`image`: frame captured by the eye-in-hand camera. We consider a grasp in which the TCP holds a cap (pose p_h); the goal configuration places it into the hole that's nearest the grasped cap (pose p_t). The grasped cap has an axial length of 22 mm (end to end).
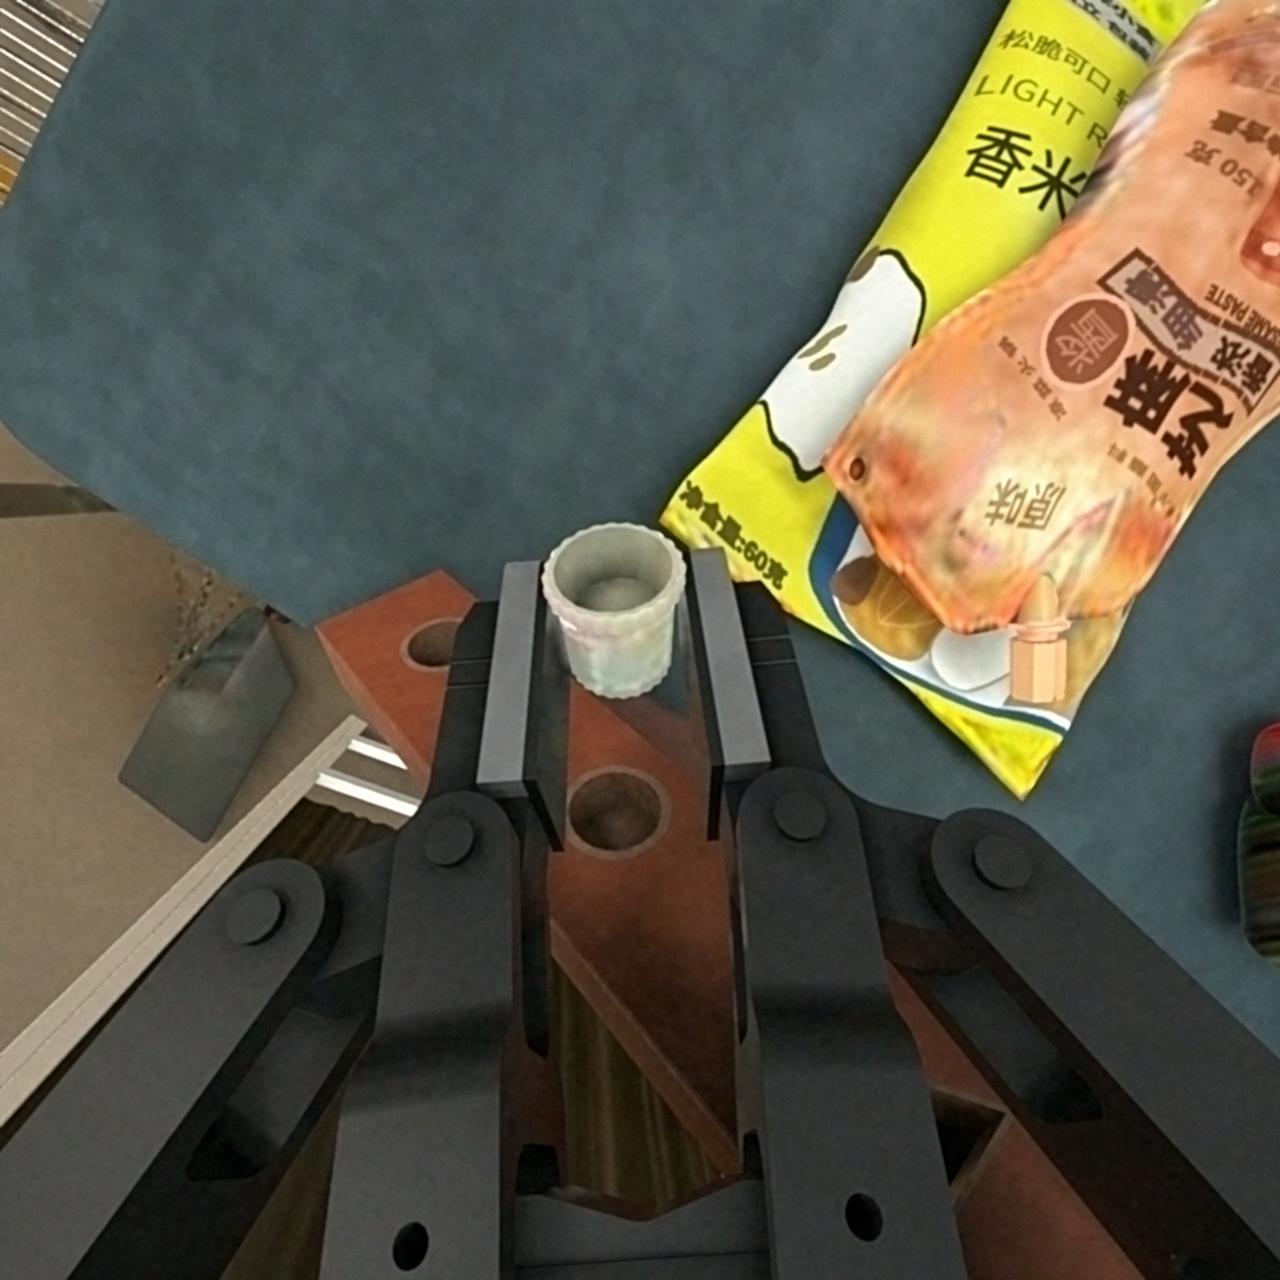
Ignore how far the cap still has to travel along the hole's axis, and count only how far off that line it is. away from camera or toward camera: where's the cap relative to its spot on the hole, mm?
away from camera, 3.8 mm
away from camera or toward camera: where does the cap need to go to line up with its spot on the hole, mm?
toward camera, 3.8 mm
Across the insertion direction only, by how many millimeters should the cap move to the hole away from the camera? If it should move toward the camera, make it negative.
-3.8 mm
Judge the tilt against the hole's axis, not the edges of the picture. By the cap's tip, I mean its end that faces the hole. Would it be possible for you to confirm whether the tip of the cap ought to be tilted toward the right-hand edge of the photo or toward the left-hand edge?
It ought to be tilted toward the left-hand edge.
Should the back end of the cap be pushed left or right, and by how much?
Right, 2.1°
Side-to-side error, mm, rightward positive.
3.5 mm
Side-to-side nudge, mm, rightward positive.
-3.5 mm
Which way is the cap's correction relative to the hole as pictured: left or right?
Left
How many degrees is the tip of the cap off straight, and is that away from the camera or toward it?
10.0°, away from the camera
